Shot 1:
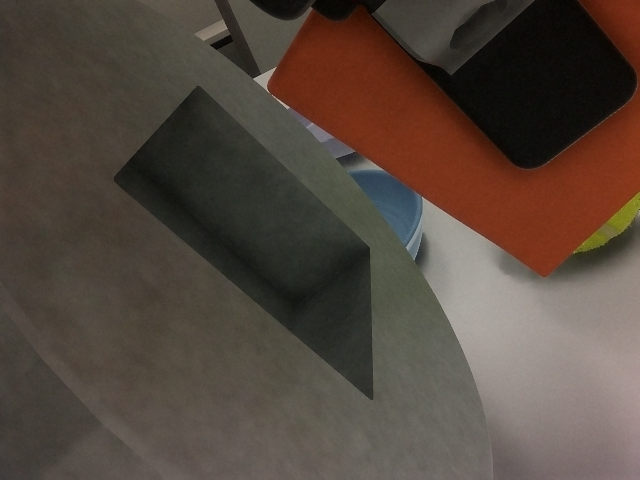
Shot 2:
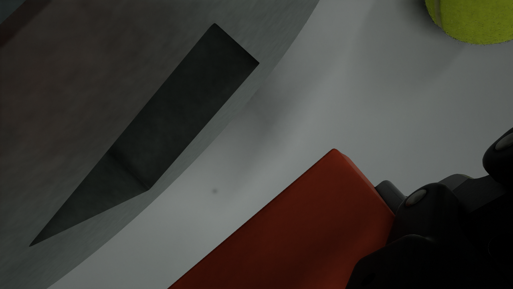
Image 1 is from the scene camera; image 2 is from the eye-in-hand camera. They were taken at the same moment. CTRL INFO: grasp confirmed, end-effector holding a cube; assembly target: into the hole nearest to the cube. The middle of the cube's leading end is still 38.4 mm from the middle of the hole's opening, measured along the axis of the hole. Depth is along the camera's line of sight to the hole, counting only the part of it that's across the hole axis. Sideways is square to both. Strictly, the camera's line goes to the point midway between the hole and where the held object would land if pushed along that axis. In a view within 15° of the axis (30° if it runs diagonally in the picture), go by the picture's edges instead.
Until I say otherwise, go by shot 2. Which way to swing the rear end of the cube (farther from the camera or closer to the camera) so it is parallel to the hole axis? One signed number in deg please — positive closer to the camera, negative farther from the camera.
-10

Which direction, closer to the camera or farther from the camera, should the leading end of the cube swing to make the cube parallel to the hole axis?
Closer

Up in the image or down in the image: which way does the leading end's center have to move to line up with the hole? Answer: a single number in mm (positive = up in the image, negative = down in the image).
-1.2

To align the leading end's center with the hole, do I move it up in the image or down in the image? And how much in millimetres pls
Down, 1.2 mm

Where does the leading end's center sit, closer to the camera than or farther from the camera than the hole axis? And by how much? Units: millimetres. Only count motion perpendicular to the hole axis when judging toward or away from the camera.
Farther, 4.3 mm

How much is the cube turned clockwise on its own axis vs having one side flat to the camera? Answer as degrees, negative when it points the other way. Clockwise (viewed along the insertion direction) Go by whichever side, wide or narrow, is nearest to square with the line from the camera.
-16
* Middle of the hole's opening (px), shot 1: (274, 222)
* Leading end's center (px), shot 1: (412, 125)
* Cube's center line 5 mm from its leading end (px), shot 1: (426, 107)
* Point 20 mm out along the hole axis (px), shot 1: (335, 166)
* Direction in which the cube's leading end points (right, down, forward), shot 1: [-0.54, 0.68, 0.50]
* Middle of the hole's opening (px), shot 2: (170, 133)
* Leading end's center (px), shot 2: (265, 217)
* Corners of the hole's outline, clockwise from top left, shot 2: (214, 21), (259, 63), (149, 189), (26, 248)
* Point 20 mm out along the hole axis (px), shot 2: (218, 179)
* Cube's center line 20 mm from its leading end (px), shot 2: (307, 271)
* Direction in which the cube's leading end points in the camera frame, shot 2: [-0.62, -0.75, 0.23]
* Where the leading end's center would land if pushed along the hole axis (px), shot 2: (175, 133)
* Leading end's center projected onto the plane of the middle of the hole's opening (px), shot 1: (288, 235)
